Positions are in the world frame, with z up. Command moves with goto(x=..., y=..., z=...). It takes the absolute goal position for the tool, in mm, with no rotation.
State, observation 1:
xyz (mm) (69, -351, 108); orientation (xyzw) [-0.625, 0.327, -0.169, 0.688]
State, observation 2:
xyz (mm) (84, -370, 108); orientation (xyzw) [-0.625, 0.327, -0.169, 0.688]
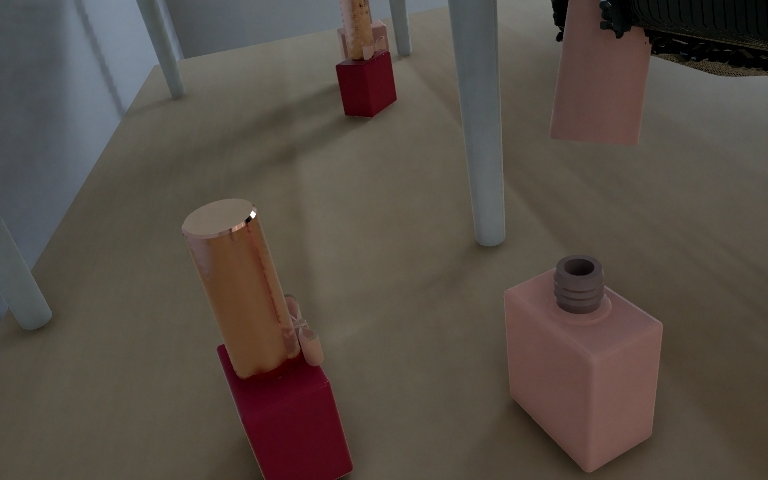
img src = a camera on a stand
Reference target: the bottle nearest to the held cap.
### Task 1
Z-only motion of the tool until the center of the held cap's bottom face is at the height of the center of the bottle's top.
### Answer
goto(x=84, y=-370, z=78)
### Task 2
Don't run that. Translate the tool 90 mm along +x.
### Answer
goto(x=174, y=-370, z=108)
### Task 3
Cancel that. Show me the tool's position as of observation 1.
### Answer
(69, -351, 108)
